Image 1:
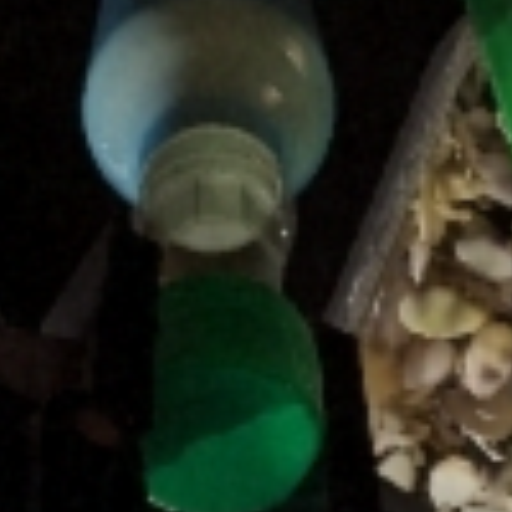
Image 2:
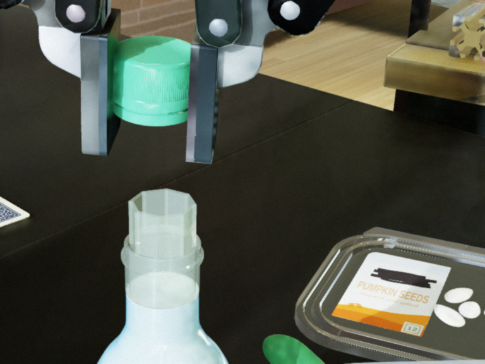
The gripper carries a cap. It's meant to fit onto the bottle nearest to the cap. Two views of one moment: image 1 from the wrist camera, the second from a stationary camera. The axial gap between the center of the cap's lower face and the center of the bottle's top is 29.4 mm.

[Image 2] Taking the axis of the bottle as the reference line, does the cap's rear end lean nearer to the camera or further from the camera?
nearer
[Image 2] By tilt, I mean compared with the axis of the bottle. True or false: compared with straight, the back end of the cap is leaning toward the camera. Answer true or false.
true
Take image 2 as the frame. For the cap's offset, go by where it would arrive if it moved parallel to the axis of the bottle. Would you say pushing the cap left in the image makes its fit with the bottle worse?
Yes
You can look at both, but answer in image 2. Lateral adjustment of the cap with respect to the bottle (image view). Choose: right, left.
Right
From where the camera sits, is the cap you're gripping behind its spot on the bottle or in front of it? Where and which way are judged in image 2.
Behind
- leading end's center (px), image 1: [214, 354]
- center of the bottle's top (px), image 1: [216, 276]
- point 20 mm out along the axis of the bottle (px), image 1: [219, 345]
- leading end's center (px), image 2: [154, 108]
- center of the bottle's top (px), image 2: [162, 202]
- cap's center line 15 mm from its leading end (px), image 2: [155, 60]
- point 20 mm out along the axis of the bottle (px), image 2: [162, 142]
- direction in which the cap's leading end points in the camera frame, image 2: [-0.07, 0.87, 0.48]
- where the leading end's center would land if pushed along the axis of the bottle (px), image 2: [155, 197]
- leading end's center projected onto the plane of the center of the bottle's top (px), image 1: [210, 251]
